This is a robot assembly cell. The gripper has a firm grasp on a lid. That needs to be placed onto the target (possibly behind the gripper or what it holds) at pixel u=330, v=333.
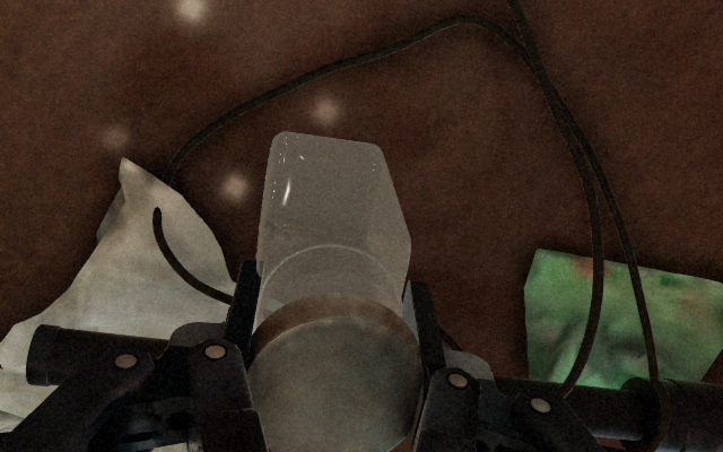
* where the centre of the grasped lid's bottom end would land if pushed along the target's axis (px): [332, 359]
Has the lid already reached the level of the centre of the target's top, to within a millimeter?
no
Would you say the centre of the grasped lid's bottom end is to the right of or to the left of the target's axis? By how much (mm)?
right, 0.2 mm
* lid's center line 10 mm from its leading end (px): [333, 396]
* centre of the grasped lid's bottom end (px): [332, 371]
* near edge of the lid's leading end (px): [330, 291]
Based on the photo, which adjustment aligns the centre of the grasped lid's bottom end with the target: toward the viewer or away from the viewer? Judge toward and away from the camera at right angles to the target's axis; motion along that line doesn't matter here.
toward
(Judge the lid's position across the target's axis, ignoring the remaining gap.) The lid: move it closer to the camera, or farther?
Closer
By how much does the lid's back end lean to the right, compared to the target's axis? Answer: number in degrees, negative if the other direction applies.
0
